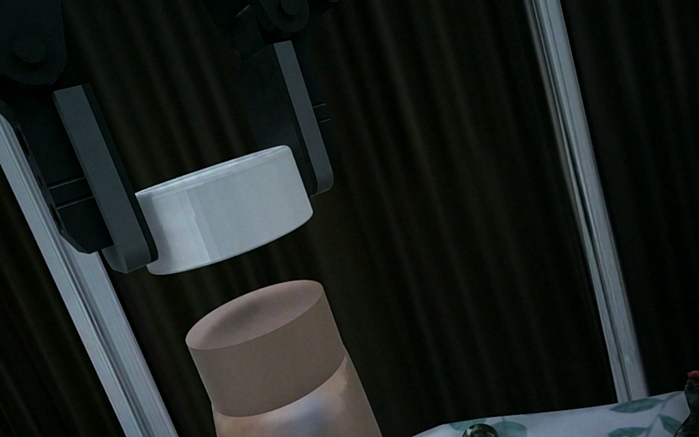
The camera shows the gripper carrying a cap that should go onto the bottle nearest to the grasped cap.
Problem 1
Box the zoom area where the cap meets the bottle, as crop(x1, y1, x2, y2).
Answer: crop(110, 90, 410, 390)
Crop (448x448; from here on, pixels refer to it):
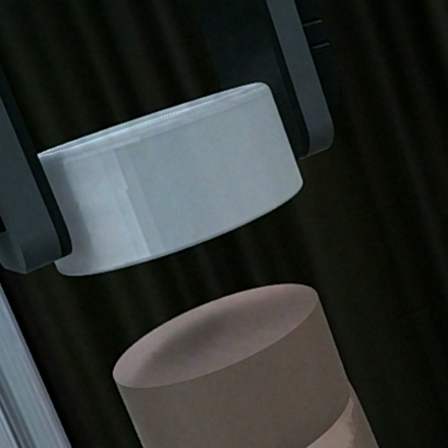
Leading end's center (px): (184, 223)
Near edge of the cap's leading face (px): (193, 246)
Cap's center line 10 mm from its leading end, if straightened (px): (162, 166)
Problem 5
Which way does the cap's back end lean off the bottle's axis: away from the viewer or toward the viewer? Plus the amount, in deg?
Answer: Away, 0.4 degrees
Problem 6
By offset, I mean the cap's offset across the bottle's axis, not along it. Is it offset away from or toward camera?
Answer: Toward
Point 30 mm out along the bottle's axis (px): (154, 167)
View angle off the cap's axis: 80.5 degrees
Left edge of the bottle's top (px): (111, 373)
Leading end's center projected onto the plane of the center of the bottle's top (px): (225, 332)
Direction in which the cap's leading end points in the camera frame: [0.30, 0.93, 0.20]
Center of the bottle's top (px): (216, 330)
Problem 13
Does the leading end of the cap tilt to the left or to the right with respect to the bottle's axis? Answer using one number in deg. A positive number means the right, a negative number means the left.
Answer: -0.6
